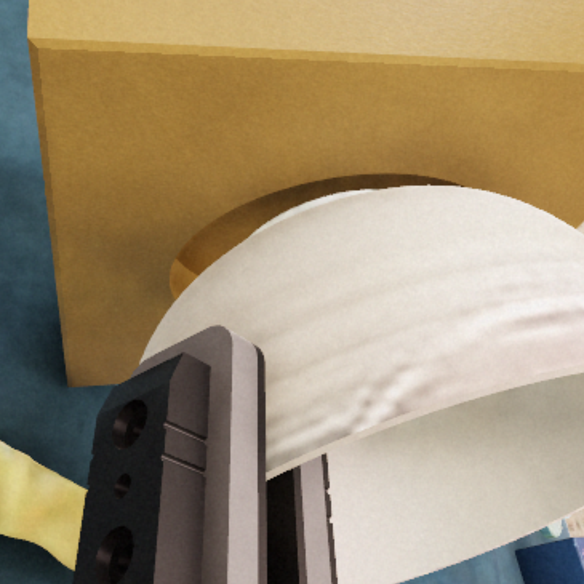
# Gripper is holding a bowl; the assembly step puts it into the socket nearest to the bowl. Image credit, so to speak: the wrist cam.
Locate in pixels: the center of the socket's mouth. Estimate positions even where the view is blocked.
(336, 268)
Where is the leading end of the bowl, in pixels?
(329, 261)
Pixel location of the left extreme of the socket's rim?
(175, 299)
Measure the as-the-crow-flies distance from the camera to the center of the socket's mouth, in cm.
19.4 cm
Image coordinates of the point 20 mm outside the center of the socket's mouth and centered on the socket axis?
(350, 341)
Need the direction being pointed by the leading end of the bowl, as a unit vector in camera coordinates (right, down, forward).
[-0.28, -0.78, 0.57]
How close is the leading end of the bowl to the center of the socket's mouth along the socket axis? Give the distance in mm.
6.6 mm
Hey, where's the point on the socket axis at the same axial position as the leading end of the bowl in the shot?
(340, 291)
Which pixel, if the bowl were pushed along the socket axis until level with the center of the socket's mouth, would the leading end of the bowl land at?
(324, 237)
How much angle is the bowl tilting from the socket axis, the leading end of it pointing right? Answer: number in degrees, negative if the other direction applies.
-8
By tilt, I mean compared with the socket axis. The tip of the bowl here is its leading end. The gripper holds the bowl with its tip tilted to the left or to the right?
The tip is tilted to the left.
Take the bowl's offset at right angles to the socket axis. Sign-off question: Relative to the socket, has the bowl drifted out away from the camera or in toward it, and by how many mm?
In toward the camera, 17.5 mm
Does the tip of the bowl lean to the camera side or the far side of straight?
It leans to the far side, by 5°.
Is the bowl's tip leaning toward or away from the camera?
It's leaning away from the camera.
